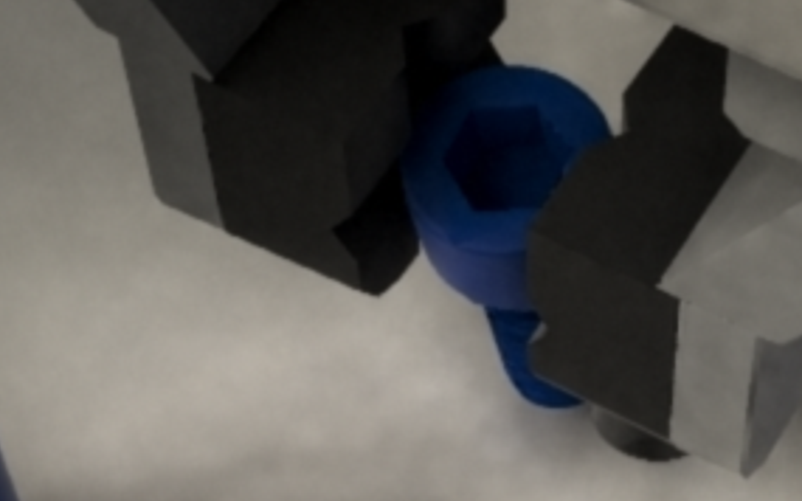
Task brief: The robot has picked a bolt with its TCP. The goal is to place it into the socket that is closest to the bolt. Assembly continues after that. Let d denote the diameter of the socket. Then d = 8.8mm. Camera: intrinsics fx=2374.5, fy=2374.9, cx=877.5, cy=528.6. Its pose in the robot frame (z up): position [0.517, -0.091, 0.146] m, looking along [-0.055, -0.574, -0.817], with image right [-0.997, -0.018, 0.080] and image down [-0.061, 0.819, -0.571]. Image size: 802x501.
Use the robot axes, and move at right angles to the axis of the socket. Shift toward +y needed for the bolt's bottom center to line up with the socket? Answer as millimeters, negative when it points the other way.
2.5
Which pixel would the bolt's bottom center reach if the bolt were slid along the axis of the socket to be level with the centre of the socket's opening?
x=563, y=372
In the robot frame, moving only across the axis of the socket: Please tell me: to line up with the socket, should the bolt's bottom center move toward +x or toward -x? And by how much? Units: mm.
-x, 6.8 mm
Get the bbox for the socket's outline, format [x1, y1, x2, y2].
[593, 357, 721, 458]
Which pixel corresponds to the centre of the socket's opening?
x=658, y=407
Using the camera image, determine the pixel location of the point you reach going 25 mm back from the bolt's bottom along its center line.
x=513, y=182
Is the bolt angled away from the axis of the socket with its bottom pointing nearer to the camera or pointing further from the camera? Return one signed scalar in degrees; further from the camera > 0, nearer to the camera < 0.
15
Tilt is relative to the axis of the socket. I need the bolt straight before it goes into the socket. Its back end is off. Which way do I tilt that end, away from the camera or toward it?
Away from the camera.
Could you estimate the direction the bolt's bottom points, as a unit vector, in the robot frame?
[-0.06, -0.26, -0.96]
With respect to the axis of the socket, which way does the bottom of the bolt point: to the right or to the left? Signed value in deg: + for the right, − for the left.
5
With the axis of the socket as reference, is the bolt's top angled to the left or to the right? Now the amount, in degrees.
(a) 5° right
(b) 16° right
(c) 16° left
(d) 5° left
d
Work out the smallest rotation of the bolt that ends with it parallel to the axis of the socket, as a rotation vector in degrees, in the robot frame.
[15, -4, 0]
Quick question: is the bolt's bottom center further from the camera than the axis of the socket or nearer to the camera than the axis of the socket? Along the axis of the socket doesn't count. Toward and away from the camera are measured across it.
further
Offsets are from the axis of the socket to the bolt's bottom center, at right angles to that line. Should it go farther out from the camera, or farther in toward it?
Farther in toward the camera, 3.2 mm.
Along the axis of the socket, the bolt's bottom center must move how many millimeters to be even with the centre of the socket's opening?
2.0 mm
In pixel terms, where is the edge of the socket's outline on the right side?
x=722, y=406
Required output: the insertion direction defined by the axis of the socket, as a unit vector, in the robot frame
[0.00, 0.00, -1.00]
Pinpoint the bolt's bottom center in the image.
x=562, y=355
